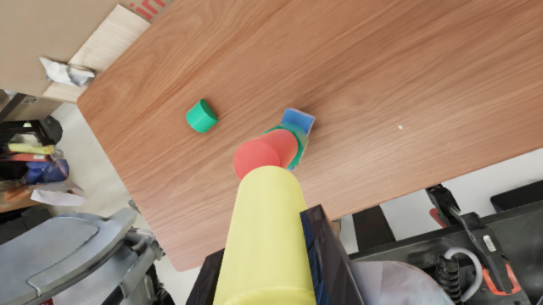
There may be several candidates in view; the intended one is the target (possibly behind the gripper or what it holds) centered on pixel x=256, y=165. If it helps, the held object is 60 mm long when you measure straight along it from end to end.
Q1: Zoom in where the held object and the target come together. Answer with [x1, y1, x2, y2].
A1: [60, 5, 360, 305]
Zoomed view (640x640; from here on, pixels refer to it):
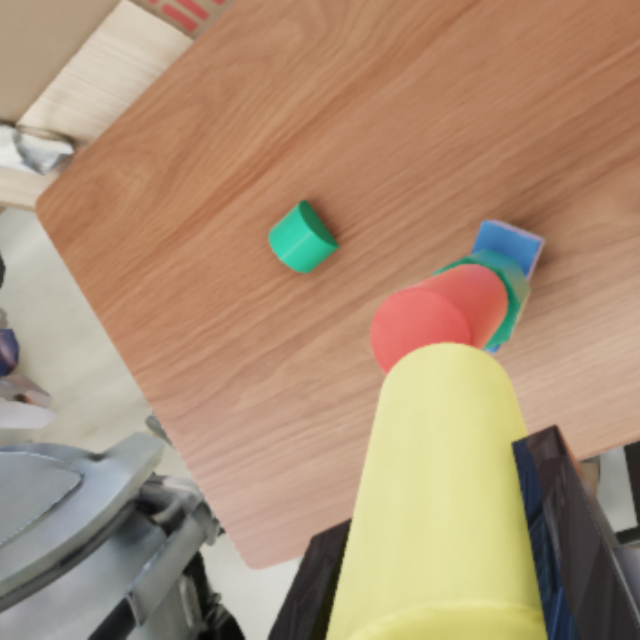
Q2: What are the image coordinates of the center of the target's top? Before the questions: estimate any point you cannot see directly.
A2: (419, 342)
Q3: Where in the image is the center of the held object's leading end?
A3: (447, 403)
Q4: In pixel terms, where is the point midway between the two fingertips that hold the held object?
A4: (463, 525)
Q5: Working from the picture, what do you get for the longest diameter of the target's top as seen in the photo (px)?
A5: 109 px
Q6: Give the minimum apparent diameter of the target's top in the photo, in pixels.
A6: 98 px
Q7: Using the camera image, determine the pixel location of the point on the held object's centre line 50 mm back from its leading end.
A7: (459, 617)
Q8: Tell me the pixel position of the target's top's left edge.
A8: (368, 337)
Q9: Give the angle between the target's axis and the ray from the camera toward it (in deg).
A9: 26°
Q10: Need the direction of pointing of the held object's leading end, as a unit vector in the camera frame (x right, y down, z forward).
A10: [-0.04, -0.33, 0.94]
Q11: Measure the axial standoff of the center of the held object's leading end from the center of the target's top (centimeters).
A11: 2.2 cm
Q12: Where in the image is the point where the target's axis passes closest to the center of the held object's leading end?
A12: (385, 367)
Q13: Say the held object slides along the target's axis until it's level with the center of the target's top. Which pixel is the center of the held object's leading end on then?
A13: (470, 370)
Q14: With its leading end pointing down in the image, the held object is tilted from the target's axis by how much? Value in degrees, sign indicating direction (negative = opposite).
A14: -6
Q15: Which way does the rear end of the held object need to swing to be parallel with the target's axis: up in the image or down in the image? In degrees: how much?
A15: Up, 6°
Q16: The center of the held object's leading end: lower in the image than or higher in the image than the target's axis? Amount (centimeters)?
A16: Lower, 0.7 cm
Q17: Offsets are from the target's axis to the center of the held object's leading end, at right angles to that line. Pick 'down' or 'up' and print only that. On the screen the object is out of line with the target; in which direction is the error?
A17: down
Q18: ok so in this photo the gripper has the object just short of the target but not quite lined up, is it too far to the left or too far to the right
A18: too far to the right
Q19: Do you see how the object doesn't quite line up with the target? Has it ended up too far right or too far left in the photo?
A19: It's ended up too far right.
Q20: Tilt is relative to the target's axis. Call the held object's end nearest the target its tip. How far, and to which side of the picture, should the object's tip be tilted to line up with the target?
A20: 18° to the right
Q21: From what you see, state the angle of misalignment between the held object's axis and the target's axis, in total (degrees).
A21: 19°
